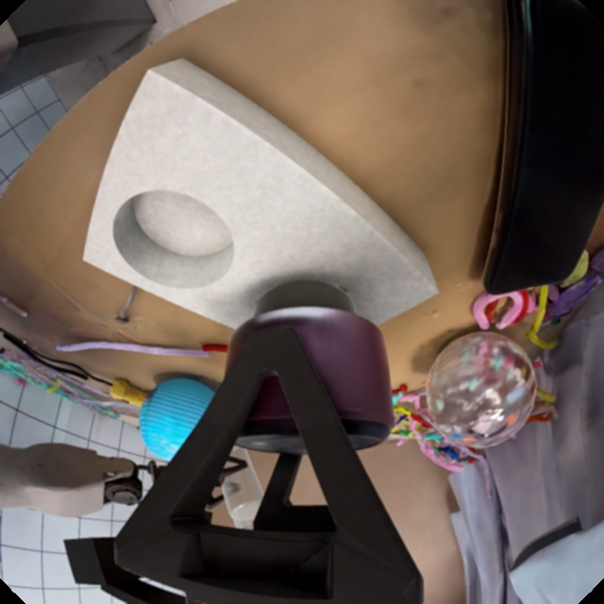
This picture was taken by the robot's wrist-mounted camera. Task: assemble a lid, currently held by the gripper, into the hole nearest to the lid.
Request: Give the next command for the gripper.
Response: Shift the lid 10.2 mm to the far side. Then guide it straight in.
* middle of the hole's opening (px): [306, 315]
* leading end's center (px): [304, 308]
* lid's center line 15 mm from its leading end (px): [304, 335]
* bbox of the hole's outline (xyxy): [253, 280, 358, 340]
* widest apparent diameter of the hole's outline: 105 px
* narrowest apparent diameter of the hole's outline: 60 px
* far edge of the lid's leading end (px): [305, 332]
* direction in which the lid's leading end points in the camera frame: [0.00, -0.80, 0.59]
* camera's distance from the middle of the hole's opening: 14.7 cm
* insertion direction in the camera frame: [-0.01, -0.80, 0.60]
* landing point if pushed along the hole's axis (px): [304, 303]
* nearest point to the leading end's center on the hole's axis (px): [306, 320]
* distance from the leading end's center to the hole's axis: 10.2 mm
